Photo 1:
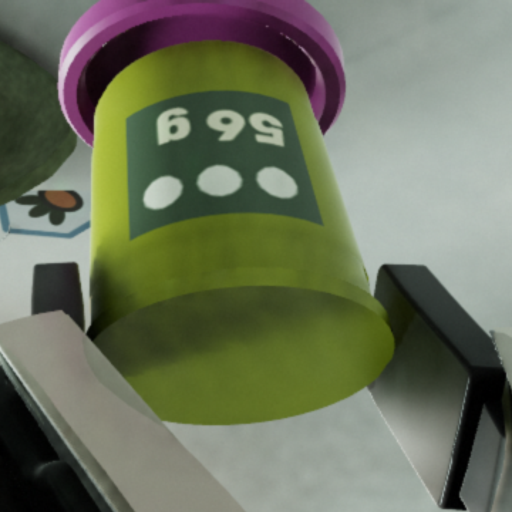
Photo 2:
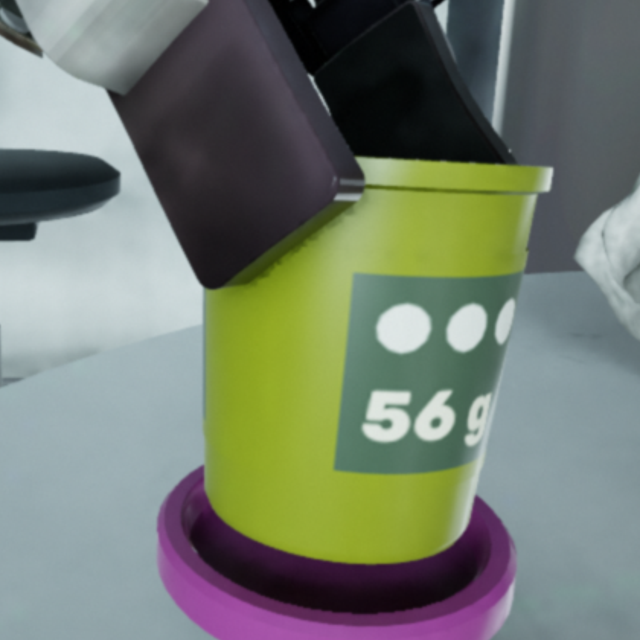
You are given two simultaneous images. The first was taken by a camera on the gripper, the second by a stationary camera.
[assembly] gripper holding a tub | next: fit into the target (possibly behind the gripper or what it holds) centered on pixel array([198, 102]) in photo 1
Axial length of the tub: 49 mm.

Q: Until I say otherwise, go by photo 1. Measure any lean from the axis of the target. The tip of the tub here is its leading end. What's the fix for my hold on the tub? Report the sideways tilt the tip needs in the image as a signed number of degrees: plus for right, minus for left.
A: 6°
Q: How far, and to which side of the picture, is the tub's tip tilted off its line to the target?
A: 6° to the left
